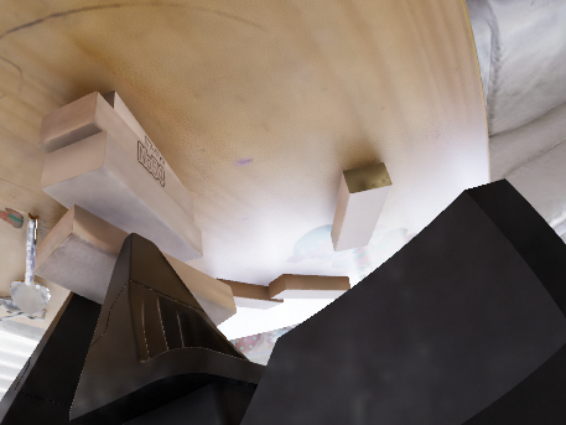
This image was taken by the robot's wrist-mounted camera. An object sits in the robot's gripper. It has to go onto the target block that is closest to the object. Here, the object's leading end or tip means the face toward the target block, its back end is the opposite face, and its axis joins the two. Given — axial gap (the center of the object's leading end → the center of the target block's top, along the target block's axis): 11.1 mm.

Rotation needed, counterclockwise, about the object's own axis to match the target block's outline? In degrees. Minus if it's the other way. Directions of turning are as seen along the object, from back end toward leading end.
-20
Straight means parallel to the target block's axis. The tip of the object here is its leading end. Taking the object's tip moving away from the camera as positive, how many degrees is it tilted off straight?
20°
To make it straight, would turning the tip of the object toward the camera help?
Yes
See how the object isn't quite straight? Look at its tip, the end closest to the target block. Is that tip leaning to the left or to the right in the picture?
Left
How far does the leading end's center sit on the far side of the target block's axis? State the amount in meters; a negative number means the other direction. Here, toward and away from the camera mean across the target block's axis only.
0.0104
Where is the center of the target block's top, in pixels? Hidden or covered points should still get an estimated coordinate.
[133, 229]
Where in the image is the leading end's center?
[141, 268]
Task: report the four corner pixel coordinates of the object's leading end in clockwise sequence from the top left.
[75, 202], [230, 285], [189, 314], [38, 244]
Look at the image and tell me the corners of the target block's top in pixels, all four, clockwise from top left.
[37, 189], [103, 165], [204, 258], [151, 269]
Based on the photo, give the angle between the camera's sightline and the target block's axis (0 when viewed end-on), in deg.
63°
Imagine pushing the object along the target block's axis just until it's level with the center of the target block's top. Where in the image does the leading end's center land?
[141, 242]
